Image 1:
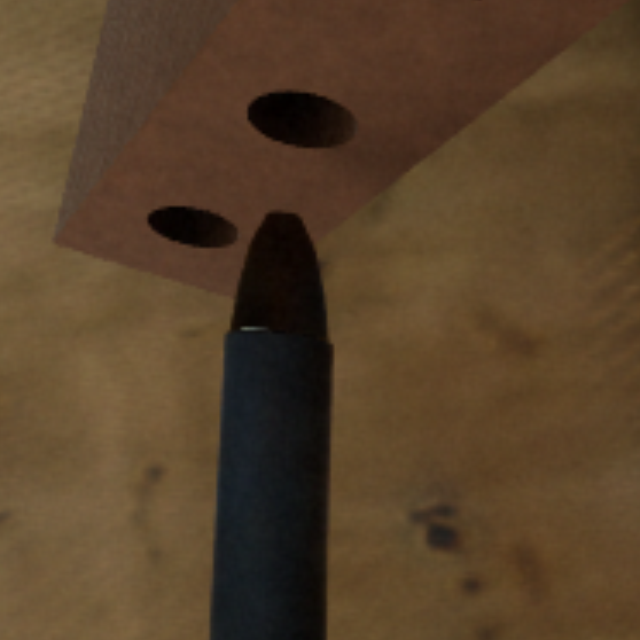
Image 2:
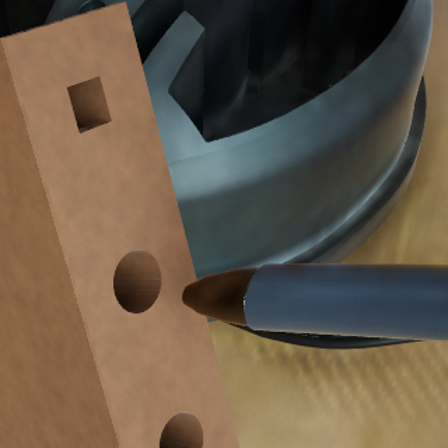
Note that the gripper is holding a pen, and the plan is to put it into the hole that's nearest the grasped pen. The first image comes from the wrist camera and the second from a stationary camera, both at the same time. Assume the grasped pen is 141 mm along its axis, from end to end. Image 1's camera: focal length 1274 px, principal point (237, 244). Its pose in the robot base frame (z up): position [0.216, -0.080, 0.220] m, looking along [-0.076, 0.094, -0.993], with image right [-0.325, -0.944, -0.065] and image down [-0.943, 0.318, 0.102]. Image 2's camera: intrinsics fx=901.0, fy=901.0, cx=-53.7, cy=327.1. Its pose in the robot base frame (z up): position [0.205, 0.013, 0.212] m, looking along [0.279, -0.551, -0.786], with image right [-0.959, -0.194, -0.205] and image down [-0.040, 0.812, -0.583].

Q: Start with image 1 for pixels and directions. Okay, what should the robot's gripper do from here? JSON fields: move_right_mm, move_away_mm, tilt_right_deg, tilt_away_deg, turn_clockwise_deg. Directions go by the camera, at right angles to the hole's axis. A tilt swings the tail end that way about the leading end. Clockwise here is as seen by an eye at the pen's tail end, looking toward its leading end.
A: {"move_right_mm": 0.5, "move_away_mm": -2.5, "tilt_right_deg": -6, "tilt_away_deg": -7, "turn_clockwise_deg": 0}
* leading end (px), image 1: (283, 213)
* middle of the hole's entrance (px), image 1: (302, 120)
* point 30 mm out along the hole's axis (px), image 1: (259, 417)
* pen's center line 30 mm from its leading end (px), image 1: (270, 536)
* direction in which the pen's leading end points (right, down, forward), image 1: [0.05, -0.95, 0.31]
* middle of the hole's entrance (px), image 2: (137, 281)
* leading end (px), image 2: (186, 295)
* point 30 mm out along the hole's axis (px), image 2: (303, 279)
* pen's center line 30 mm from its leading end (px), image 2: (390, 301)
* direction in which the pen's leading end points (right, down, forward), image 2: [-0.68, -0.05, 0.74]
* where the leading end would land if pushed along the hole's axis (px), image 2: (143, 295)
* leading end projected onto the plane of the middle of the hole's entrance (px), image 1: (294, 133)
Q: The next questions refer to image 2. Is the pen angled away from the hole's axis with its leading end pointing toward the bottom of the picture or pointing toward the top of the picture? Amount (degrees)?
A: up, 1°
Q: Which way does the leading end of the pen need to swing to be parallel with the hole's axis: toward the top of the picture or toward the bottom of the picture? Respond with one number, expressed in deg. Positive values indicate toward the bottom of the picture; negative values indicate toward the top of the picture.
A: 1
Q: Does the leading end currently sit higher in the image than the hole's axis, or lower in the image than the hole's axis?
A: lower
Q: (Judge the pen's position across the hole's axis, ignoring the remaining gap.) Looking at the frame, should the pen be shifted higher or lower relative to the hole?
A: Higher
